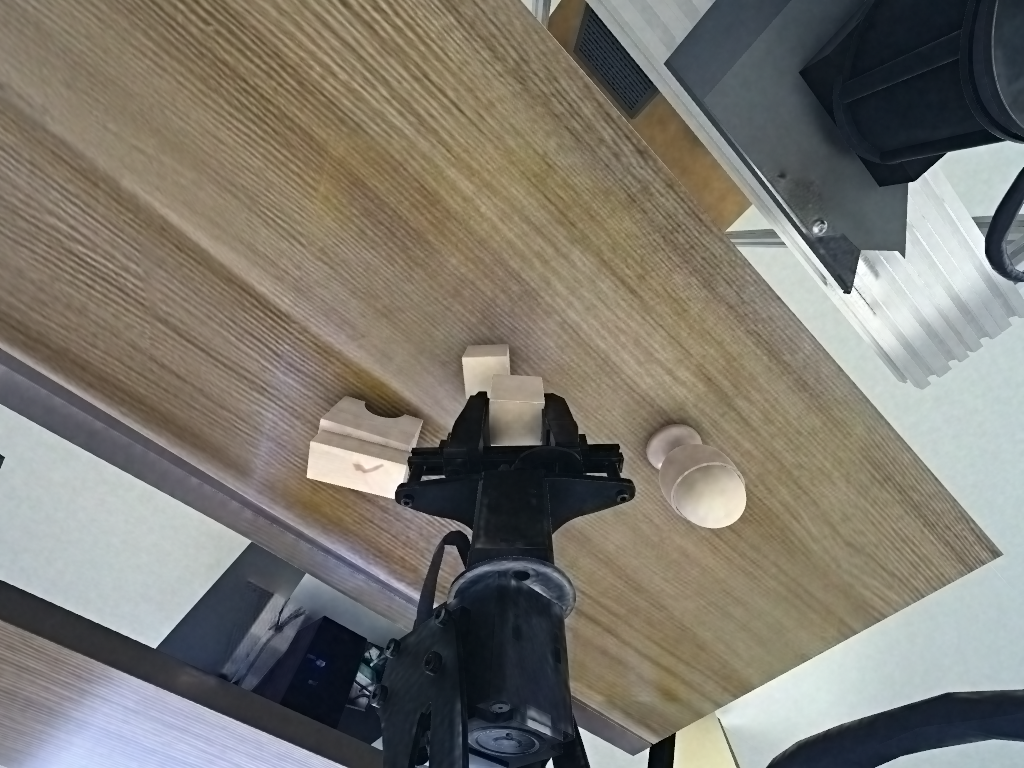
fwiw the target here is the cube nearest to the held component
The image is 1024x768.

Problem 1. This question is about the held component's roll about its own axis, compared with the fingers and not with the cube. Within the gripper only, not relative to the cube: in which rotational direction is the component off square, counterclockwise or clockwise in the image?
Clockwise

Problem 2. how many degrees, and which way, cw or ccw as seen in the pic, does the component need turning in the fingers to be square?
5° ccw

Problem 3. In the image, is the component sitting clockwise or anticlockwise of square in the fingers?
clockwise

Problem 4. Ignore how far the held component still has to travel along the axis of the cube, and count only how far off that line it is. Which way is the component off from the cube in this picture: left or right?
right

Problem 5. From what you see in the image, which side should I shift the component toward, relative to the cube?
The left

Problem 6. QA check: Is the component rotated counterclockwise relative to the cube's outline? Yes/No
No

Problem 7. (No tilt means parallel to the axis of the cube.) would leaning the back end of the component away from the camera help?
no
